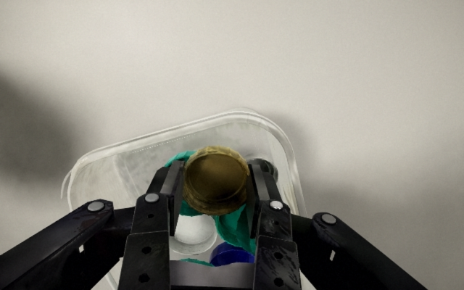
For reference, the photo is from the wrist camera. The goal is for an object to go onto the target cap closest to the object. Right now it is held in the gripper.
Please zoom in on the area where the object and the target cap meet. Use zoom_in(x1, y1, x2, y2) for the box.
zoom_in(140, 70, 330, 260)
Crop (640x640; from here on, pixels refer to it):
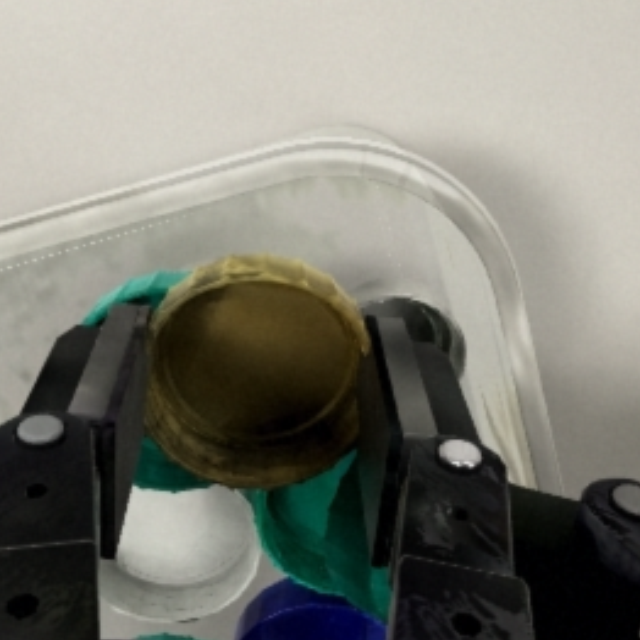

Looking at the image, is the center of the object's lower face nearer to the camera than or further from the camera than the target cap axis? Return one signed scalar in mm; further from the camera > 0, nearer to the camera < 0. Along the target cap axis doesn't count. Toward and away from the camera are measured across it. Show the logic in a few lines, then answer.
Leading end at (258, 355), target cap at (170, 394)
Gap along the axis ≈ 1.8 mm
Pushed straight on, it lands at (258, 351)
Its miss has a component of 55.3 px nearer to the camera
Scale that way ≈ 5.09 px/mm
Offset = 55.3 / 5.09 = 10.9 mm
Final answer: -10.9

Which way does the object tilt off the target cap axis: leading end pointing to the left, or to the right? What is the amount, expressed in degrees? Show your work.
Leading end at (258, 355)
10 mm back along its center line: (257, 384)
If it were straight, that would be at (257, 381)
The difference has a component of 0.7 px to the right
At about 6.11 px/mm, that's 0.7 / 6.11 = 0.1 mm
Its rear end leans asin(0.1 / 10) = 1° that way, so its leading end points to the left
Final answer: 1° left

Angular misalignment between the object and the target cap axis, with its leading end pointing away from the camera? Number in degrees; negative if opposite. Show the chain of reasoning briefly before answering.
If it were straight, the object would be seen about 25° from end-on
It's seen about 29° from end-on
Its rear end leans 29 - 25 = 4° further from the camera, so its leading end points nearer to the camera
Final answer: -4
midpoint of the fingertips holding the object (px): (258, 357)
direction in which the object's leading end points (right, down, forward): [-0.04, -0.36, 0.93]
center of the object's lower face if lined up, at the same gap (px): (169, 398)
